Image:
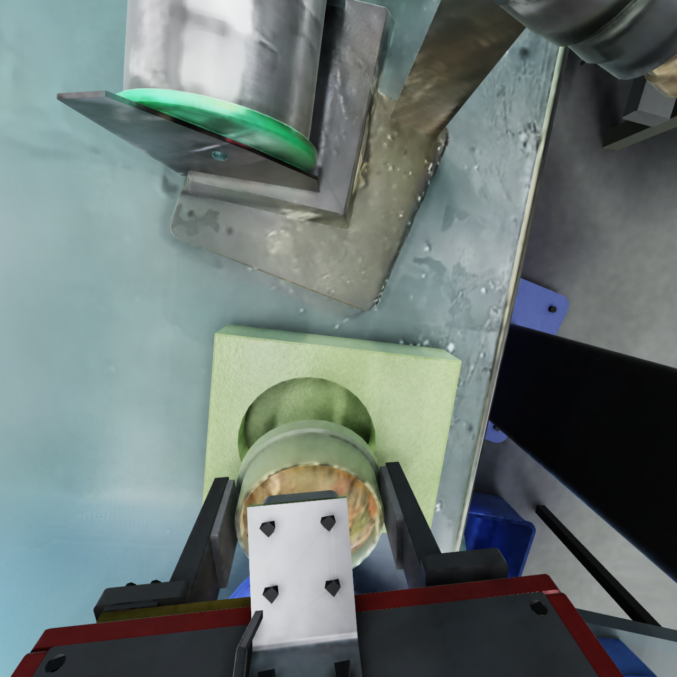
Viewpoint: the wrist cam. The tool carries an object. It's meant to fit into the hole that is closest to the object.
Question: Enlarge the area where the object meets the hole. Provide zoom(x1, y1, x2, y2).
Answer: zoom(160, 300, 450, 590)
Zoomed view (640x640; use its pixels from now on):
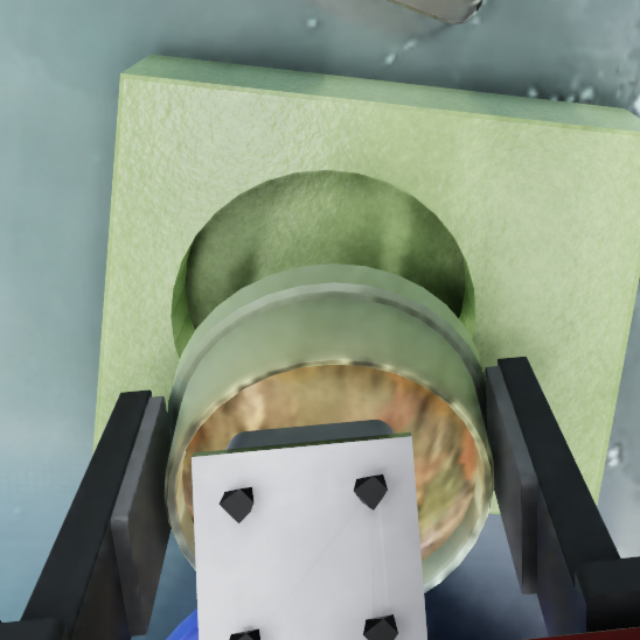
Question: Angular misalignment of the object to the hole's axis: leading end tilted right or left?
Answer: left
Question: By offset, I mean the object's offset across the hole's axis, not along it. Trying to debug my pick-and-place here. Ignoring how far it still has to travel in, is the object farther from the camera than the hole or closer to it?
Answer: Farther
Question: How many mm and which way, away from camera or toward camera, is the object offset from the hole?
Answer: 16 mm away from the camera.
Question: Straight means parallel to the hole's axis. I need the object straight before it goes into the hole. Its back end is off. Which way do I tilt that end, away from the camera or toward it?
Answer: Toward the camera.
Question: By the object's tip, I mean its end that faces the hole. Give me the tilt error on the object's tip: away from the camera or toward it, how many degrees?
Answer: Toward the camera, 7°
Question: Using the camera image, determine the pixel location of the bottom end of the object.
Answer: (330, 399)
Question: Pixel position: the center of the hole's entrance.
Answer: (324, 316)
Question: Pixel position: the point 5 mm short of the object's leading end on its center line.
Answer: (330, 413)
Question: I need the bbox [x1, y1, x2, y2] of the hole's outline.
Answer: [171, 170, 475, 453]
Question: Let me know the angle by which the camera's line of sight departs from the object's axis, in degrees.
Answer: 38
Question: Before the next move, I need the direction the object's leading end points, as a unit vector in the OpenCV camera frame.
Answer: [-0.08, -0.30, 0.95]
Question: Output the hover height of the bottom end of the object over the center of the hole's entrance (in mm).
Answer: 10
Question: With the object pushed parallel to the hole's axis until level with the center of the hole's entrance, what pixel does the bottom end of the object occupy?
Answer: (331, 378)
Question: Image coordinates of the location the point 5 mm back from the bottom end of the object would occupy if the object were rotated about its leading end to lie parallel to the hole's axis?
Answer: (330, 410)
